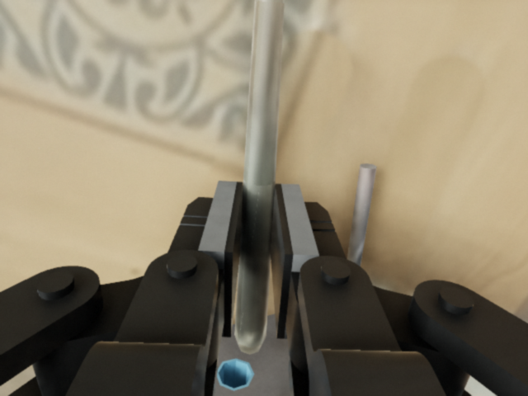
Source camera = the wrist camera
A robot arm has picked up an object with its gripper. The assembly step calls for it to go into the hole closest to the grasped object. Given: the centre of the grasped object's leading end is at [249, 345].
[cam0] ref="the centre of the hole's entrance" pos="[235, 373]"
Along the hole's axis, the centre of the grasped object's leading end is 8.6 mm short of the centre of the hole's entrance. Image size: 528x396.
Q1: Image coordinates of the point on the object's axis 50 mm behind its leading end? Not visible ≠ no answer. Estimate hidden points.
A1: [257, 213]

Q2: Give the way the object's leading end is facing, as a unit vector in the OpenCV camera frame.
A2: [-0.06, 0.91, 0.41]

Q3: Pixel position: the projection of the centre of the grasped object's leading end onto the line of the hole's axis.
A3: [235, 354]

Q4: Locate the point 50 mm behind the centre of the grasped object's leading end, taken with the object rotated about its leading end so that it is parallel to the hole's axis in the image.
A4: [258, 213]

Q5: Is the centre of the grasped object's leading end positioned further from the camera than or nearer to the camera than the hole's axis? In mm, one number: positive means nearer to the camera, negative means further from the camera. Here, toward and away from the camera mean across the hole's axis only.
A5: -4

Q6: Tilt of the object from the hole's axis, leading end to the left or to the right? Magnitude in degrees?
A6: 0 deg

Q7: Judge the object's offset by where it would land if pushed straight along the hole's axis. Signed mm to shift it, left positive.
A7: 4 mm

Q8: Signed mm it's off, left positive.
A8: -4 mm
